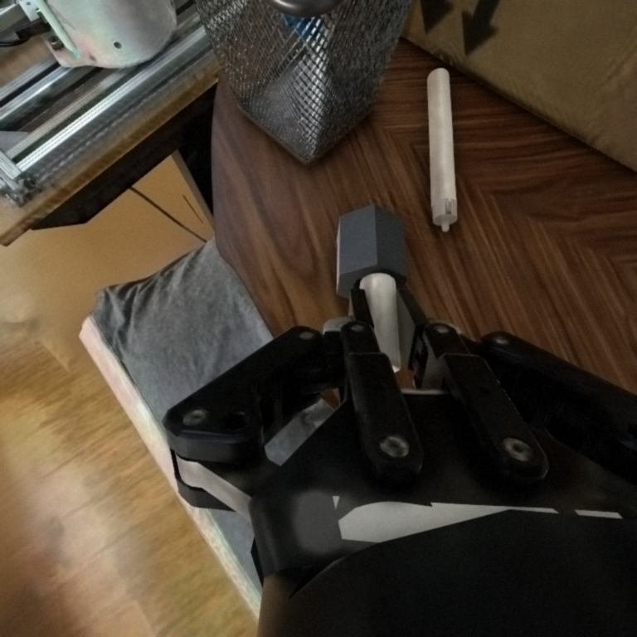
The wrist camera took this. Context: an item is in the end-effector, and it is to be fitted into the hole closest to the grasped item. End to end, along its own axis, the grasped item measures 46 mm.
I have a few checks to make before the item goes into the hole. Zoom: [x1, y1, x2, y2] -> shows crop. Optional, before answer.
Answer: [300, 200, 470, 370]
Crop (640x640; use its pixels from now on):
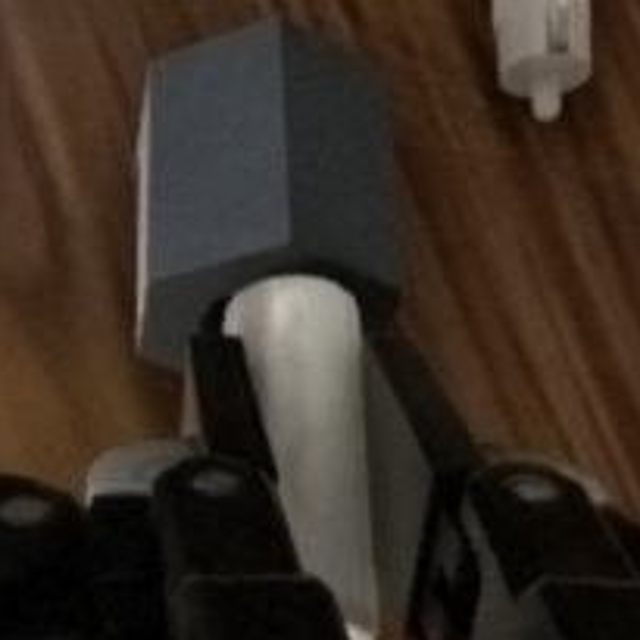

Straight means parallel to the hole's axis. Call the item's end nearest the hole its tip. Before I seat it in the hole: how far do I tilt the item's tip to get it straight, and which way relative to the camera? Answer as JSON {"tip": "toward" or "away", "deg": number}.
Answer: {"tip": "away", "deg": 4}

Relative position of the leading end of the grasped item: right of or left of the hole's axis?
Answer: right

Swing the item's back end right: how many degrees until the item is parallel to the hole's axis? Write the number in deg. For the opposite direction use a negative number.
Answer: 0

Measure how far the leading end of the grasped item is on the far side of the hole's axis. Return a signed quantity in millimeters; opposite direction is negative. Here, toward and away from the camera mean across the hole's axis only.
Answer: -8.6
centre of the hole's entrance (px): (265, 326)
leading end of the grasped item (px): (288, 304)
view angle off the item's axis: 61 deg
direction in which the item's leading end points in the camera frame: [0.02, -0.92, 0.39]
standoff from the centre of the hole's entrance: 2.2 mm
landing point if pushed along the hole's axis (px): (287, 291)
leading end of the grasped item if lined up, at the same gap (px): (266, 339)
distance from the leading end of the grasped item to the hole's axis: 9.2 mm
